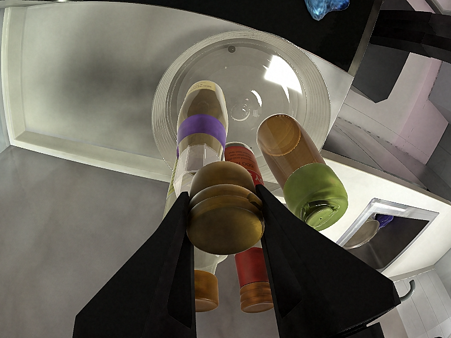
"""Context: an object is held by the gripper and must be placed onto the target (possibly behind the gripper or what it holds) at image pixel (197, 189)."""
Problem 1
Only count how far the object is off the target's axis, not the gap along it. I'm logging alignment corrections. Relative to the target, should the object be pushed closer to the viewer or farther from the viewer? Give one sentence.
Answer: It should be pushed farther from the viewer.
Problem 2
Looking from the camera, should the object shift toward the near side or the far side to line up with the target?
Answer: Far side
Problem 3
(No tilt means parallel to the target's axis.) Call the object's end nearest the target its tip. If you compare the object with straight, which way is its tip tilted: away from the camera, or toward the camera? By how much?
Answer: Away from the camera, 3 degrees
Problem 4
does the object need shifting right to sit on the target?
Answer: no
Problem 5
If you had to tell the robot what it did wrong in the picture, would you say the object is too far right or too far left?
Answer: I'd say it's too far right.
